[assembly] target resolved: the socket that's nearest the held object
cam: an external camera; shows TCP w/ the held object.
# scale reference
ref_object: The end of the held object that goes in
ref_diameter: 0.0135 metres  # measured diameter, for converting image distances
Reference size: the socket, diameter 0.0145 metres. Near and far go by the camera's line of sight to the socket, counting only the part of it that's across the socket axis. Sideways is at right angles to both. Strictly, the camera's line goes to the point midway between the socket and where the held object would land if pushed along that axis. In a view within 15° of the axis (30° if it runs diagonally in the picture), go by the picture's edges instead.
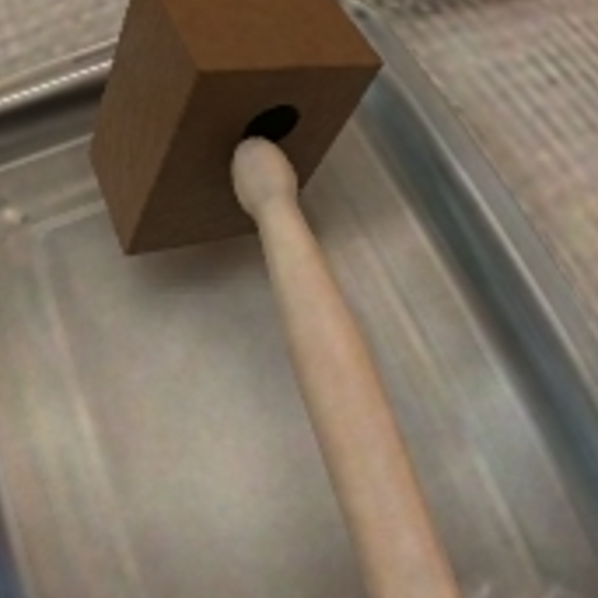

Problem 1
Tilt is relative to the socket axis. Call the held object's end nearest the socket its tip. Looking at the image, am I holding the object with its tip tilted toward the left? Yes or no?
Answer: No
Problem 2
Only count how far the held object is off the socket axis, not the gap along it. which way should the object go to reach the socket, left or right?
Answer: right
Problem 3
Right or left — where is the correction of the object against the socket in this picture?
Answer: Right
